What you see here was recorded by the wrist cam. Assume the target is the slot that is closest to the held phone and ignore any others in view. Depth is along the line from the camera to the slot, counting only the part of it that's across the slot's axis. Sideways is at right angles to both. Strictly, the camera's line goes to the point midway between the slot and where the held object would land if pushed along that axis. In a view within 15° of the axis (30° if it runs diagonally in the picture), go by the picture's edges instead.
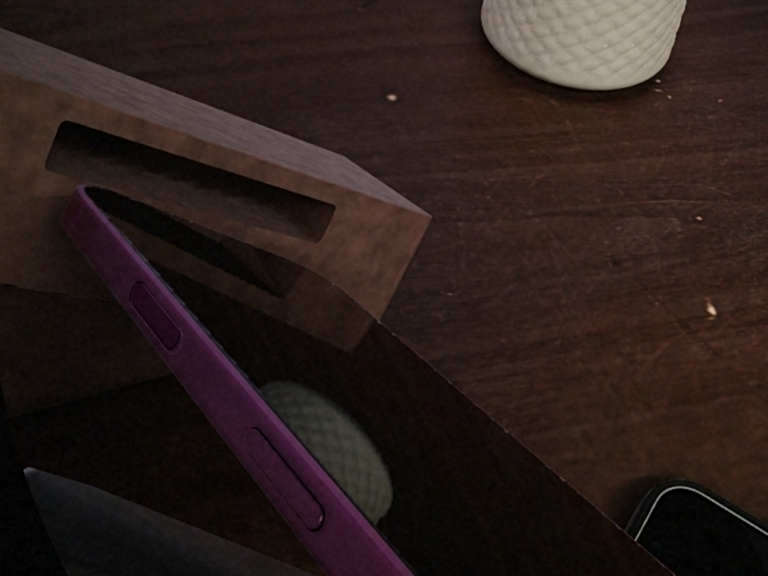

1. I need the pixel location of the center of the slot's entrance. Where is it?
(208, 189)

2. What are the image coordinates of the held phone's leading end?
(201, 242)

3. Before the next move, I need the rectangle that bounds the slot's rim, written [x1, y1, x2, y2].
[42, 118, 337, 243]

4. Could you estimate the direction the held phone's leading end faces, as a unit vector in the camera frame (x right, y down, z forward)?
[-0.56, -0.45, 0.69]

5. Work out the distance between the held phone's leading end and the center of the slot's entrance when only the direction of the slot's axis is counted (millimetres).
13

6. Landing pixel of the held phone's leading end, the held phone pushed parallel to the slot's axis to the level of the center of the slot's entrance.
(177, 218)

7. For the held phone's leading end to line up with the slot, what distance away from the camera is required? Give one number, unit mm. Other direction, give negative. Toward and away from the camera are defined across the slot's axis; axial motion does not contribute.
0

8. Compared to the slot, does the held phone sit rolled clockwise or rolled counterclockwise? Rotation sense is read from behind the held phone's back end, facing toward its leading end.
Clockwise

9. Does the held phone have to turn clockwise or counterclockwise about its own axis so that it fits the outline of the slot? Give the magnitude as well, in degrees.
6 degrees counterclockwise

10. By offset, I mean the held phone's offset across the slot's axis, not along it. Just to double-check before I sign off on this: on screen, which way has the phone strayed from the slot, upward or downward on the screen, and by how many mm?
Downward, 10 mm

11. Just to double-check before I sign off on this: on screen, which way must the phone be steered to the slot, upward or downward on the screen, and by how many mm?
Upward, 10 mm

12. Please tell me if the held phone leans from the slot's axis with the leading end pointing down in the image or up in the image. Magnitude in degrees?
0 degrees

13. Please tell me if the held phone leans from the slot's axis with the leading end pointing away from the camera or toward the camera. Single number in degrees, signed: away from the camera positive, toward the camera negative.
1

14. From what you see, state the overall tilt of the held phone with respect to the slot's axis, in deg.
1
